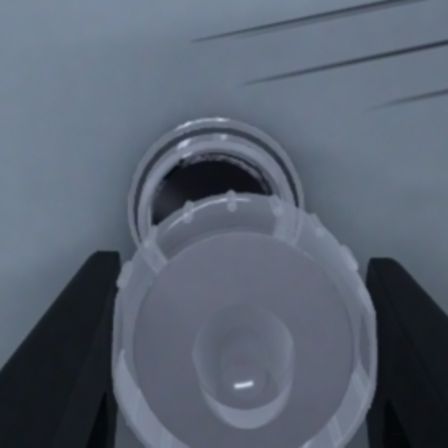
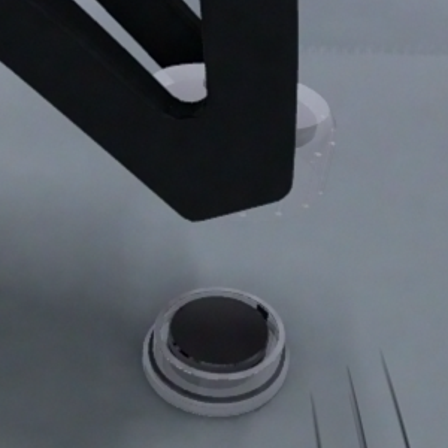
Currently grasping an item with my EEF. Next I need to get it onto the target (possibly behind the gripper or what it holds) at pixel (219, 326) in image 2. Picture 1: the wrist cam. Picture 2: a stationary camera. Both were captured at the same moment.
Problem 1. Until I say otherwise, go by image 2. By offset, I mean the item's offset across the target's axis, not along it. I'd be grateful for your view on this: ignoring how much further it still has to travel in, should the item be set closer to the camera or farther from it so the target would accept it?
farther
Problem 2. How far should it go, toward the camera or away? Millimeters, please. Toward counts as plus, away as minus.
-2.5 mm
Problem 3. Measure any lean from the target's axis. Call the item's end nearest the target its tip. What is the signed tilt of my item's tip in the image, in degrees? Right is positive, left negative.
-6°
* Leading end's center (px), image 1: (240, 318)
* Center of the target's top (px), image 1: (212, 220)
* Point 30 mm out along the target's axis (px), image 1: (217, 290)
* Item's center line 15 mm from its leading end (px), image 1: (244, 363)
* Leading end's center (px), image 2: (227, 168)
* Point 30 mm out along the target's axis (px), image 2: (234, 191)
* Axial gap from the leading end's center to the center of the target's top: 35.5 mm
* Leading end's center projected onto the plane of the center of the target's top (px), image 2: (210, 334)
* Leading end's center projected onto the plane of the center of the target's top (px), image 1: (229, 227)
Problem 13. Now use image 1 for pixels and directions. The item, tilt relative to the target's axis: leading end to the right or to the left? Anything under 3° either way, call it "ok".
ok
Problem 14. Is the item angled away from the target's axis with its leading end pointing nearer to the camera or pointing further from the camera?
Further
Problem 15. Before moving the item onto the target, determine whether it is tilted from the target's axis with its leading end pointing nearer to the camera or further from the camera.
Further
